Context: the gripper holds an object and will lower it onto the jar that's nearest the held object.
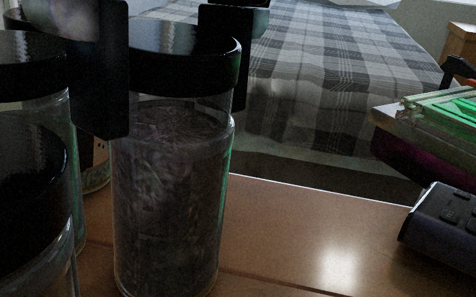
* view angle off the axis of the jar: 66°
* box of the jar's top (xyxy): [106, 92, 234, 145]
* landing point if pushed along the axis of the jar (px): (168, 113)
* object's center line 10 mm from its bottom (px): (171, 41)
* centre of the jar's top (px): (172, 115)
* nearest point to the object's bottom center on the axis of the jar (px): (173, 73)
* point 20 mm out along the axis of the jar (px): (174, 58)
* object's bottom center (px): (169, 72)
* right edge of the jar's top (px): (235, 117)
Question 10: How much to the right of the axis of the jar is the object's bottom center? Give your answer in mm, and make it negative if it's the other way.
-1.4
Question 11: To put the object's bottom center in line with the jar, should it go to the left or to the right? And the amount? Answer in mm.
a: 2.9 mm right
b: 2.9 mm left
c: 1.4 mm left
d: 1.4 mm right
d
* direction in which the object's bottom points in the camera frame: [-0.15, 0.87, 0.47]
